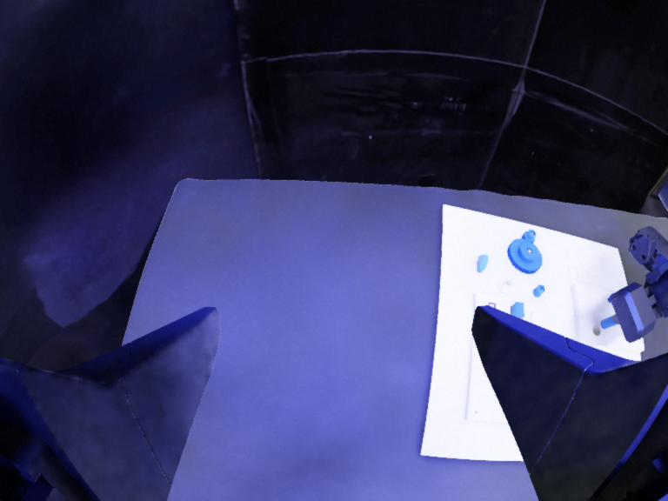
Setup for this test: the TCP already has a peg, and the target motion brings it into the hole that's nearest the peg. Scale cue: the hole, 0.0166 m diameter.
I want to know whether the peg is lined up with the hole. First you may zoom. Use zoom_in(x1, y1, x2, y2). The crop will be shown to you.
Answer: zoom_in(540, 270, 640, 370)
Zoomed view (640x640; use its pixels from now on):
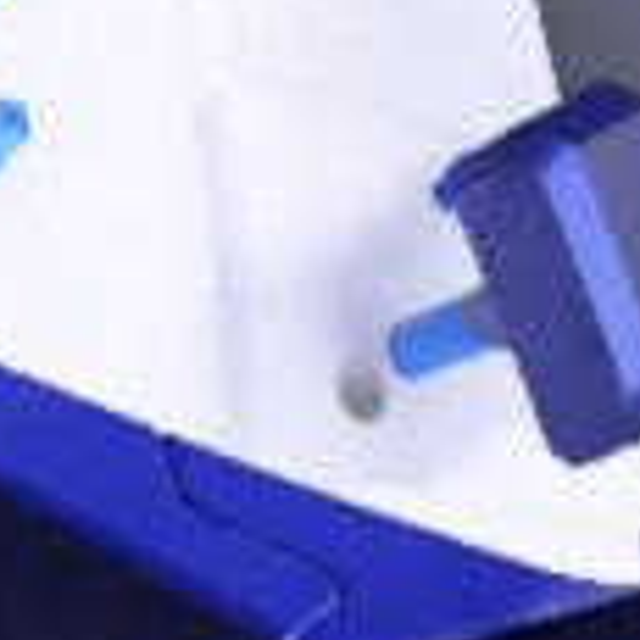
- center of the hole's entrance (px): x=361, y=390
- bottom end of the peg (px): x=407, y=350
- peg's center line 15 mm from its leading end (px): x=449, y=333
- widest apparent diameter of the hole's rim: 68 px
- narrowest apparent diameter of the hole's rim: 45 px
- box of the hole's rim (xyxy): [337, 357, 385, 422]
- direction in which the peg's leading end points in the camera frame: [-0.05, 0.42, 0.91]
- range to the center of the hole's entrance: 56.9 cm
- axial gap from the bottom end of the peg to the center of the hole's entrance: 10.5 mm
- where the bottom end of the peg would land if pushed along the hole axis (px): x=381, y=368
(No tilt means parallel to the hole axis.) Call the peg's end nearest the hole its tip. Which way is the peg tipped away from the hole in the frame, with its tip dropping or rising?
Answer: rising
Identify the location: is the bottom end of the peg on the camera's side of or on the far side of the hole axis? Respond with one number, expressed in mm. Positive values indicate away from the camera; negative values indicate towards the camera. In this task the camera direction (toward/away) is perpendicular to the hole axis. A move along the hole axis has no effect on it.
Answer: +10.5
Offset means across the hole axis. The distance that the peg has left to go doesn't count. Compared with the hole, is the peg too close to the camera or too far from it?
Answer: Too far
